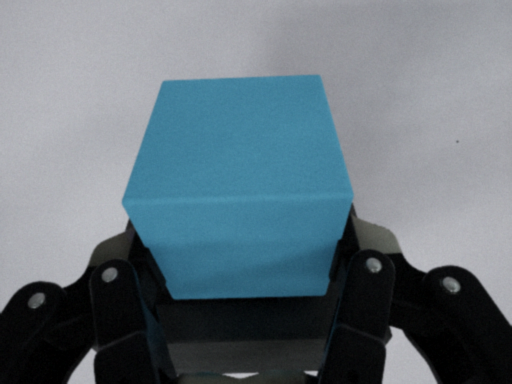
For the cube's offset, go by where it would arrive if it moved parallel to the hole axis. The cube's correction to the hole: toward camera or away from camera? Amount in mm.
Away from camera, 8.2 mm.

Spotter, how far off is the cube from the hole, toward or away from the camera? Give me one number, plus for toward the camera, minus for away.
+8.2 mm

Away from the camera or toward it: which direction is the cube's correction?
Away from the camera.

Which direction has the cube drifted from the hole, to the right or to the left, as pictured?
It has drifted to the right.

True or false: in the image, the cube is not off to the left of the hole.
True
